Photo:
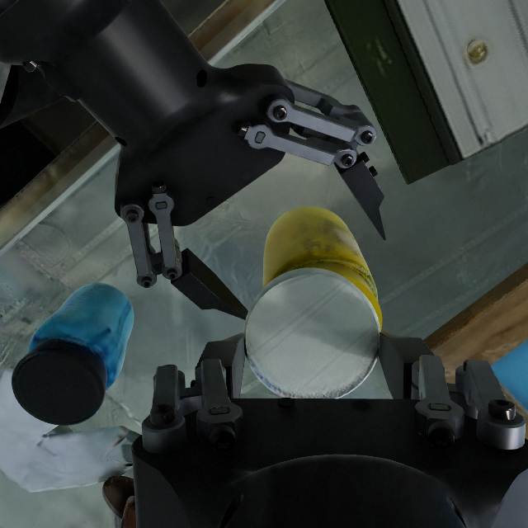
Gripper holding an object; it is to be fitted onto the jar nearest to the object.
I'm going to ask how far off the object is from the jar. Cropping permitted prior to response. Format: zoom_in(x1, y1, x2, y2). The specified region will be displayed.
zoom_in(200, 160, 490, 450)
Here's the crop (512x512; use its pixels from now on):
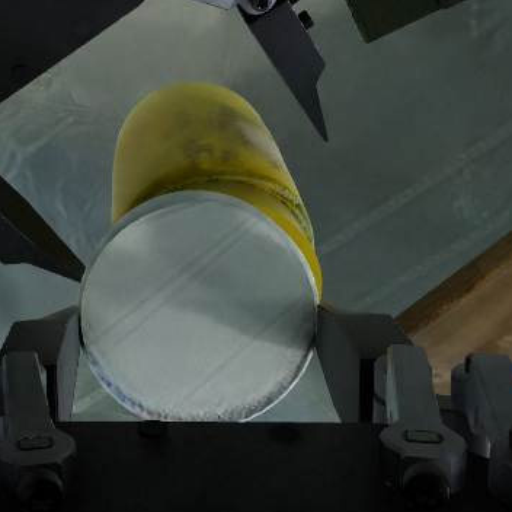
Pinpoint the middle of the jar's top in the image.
(220, 292)
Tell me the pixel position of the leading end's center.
(194, 298)
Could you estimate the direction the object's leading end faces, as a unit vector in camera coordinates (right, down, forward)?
[0.05, -0.18, 0.98]
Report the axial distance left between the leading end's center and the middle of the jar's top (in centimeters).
0.71 cm
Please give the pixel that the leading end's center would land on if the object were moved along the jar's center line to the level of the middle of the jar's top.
(192, 284)
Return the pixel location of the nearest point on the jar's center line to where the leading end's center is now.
(223, 306)
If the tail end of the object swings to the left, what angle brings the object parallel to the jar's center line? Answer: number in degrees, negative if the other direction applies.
0
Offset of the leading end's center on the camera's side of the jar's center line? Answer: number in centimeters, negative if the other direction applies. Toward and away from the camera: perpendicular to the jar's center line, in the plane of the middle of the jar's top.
0.35
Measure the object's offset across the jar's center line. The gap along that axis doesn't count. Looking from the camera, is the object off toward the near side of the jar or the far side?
Near side
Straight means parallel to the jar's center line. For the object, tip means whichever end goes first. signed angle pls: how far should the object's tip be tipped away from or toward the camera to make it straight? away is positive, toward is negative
-13°
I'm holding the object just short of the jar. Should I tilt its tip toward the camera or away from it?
Toward the camera.
